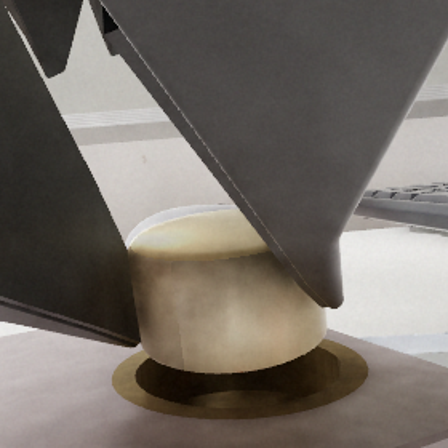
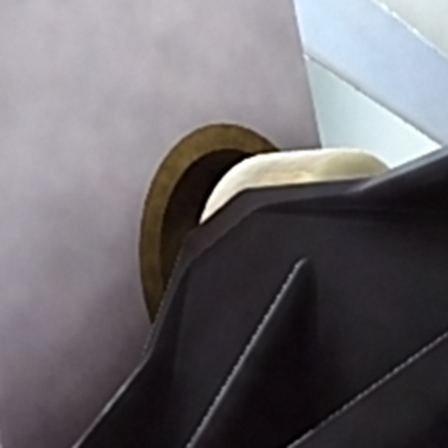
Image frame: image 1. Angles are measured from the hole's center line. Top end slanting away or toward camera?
toward
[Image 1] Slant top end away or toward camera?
away
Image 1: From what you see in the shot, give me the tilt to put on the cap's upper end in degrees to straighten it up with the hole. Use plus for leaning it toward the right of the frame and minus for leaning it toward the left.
2°
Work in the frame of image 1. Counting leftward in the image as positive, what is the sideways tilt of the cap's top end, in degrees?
2°
